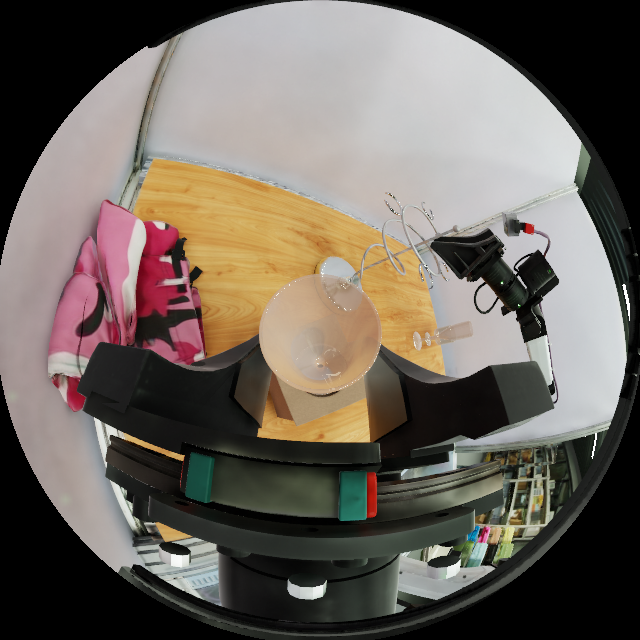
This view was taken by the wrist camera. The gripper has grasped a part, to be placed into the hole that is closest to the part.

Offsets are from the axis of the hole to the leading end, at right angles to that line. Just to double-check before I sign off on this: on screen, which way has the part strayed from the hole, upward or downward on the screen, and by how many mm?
Upward, 3.1 mm
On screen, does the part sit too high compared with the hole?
Yes
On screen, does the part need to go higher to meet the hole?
No
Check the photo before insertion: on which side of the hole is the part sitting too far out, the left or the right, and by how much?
The left, 2.2 mm
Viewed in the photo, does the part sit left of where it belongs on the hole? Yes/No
Yes
